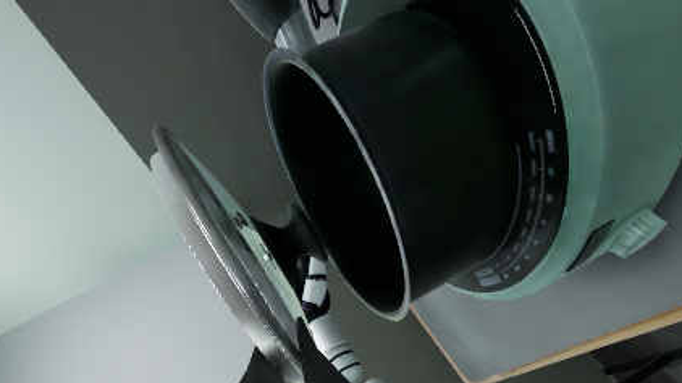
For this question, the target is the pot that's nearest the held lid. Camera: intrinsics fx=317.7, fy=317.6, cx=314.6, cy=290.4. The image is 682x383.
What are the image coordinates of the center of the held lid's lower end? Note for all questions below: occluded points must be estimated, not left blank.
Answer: (313, 230)
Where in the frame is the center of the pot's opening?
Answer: (330, 205)
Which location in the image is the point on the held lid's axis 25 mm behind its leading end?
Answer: (283, 248)
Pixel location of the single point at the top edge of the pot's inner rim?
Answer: (270, 82)
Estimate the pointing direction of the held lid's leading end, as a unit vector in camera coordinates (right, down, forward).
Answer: [0.85, -0.52, 0.06]
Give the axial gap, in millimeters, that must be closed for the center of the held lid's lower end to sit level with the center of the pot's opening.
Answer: 19.3 mm
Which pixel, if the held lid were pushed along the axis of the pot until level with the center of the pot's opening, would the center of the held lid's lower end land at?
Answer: (337, 217)
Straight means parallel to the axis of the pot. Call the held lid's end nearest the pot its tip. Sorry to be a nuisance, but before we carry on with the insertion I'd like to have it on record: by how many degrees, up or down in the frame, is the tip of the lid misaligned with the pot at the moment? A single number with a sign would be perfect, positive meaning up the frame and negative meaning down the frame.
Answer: +3.2°
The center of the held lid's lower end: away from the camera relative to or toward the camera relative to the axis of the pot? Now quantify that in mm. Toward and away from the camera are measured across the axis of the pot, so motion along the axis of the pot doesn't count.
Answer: Hard to tell from this view: somewhere between 18.0 mm toward and 1.0 mm away. I'd look again from closer, or from another side.
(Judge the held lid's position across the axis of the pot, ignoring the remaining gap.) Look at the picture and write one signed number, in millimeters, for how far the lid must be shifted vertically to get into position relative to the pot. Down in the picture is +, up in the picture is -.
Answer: -9.6 mm
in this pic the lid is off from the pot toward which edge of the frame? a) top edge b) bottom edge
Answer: b
